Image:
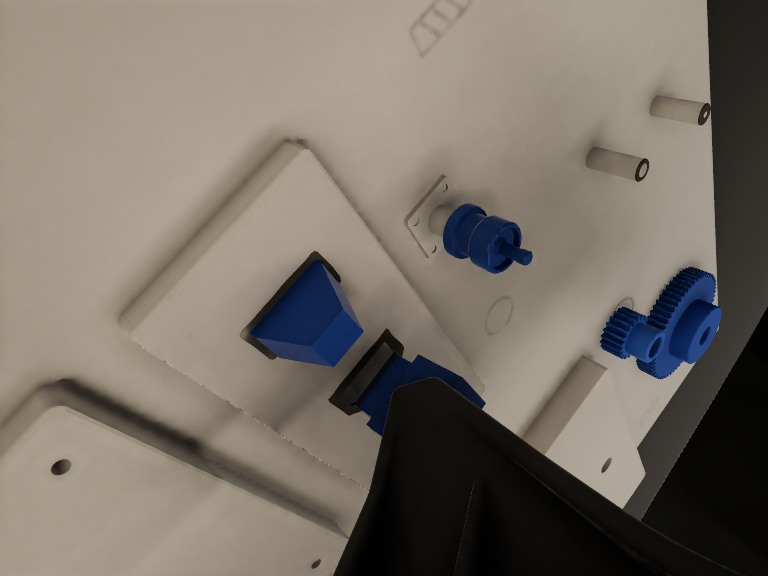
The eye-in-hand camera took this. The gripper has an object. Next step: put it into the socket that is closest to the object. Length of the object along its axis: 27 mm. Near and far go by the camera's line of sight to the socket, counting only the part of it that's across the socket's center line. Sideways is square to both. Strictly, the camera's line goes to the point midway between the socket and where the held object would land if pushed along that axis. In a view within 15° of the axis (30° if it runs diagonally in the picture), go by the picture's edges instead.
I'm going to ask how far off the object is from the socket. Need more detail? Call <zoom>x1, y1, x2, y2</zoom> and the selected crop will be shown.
<zoom>290, 300, 420, 430</zoom>
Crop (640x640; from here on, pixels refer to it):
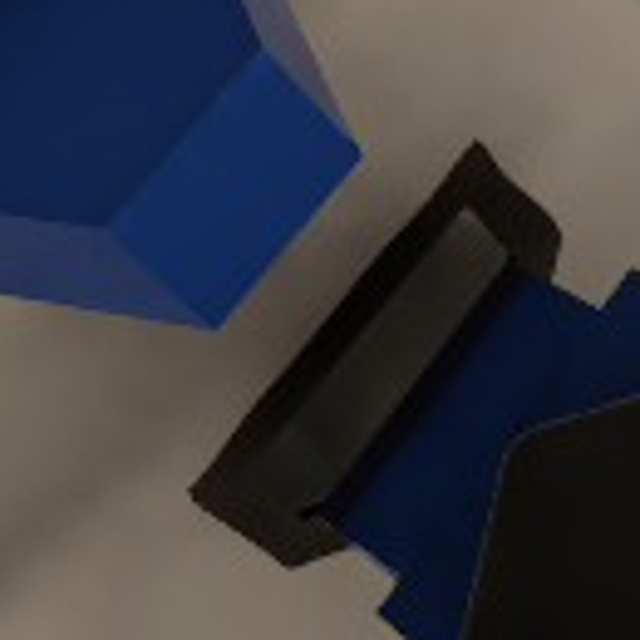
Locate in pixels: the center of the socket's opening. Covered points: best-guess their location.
(400, 376)
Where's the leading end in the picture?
(453, 422)
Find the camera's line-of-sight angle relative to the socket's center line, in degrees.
51.8 degrees
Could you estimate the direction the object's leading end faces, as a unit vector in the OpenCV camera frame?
[-0.57, -0.22, 0.79]
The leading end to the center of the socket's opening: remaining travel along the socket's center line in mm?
4.8 mm
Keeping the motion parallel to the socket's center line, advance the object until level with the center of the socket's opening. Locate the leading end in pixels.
(397, 379)
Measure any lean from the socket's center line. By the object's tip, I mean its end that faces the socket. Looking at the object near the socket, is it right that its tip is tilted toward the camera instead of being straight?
No
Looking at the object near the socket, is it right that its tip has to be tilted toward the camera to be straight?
Yes
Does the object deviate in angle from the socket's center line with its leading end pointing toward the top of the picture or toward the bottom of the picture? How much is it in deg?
down, 3.4 degrees
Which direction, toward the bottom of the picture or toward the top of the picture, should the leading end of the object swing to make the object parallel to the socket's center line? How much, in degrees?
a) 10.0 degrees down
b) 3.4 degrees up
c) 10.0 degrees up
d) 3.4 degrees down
b
